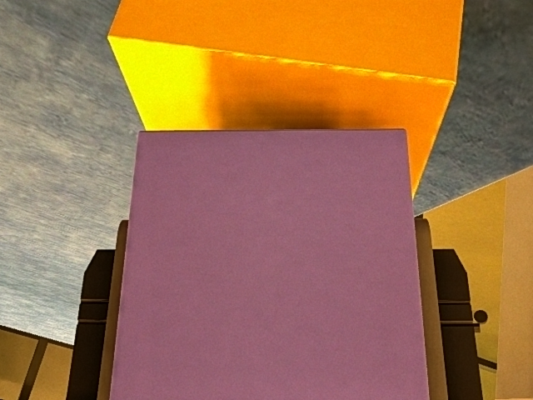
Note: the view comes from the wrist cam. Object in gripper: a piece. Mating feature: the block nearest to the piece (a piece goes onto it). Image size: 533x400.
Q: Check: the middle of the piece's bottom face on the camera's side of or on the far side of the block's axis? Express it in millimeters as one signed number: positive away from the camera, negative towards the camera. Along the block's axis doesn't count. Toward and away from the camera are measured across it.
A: -9.4
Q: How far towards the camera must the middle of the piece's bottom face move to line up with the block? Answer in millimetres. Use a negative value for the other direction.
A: -9.4
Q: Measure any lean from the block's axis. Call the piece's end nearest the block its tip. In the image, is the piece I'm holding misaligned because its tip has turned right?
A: No
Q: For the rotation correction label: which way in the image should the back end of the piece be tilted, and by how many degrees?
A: Left, 11°
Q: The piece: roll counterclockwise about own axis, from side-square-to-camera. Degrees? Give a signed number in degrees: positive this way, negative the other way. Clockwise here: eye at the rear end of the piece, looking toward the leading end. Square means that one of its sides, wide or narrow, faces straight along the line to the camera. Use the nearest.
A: 2
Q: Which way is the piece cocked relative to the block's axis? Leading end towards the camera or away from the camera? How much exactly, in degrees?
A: 0°
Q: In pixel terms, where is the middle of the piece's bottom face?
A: [274, 185]
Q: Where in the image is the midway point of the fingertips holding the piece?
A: [274, 252]
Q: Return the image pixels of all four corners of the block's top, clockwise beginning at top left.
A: [105, 36], [457, 83], [403, 227], [169, 189]
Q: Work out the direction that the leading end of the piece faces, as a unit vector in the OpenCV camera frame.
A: [0.01, -0.92, 0.40]
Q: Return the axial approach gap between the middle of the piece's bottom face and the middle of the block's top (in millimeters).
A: 14.5 mm
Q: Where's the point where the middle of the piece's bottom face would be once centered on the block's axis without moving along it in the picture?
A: [268, 201]
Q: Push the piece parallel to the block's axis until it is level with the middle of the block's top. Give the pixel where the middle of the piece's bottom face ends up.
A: [286, 129]
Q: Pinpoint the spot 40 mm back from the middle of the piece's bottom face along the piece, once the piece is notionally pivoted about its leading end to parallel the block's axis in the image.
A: [235, 366]
